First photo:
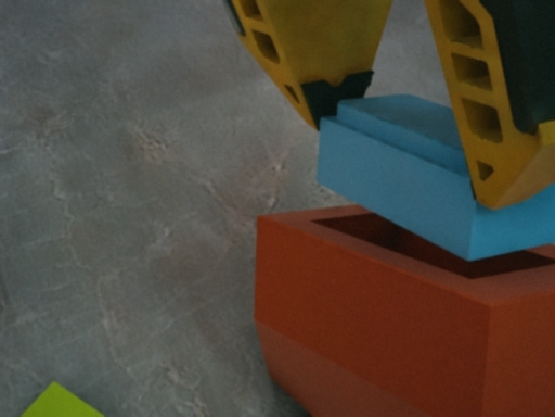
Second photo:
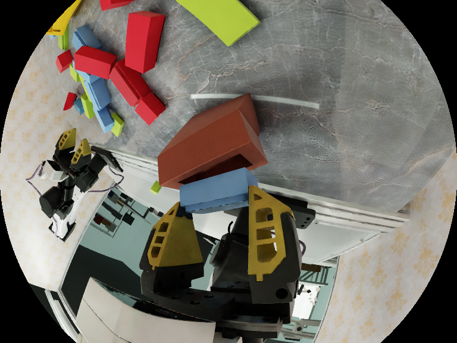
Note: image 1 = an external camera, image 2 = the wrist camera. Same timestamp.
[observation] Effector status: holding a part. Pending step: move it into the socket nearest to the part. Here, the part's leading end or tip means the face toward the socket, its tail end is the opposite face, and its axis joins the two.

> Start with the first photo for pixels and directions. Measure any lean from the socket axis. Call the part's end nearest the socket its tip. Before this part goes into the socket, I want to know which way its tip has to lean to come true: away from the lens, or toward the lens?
Toward the lens

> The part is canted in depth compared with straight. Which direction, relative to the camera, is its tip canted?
Away from the camera

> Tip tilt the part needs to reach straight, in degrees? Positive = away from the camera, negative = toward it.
-7°

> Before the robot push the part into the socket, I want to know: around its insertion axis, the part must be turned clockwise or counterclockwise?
Counterclockwise

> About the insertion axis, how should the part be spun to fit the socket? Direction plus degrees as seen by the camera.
CCW 2°

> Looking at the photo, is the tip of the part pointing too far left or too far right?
It's pointing too far left.

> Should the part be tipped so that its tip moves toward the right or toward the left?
Its tip should move toward the right.
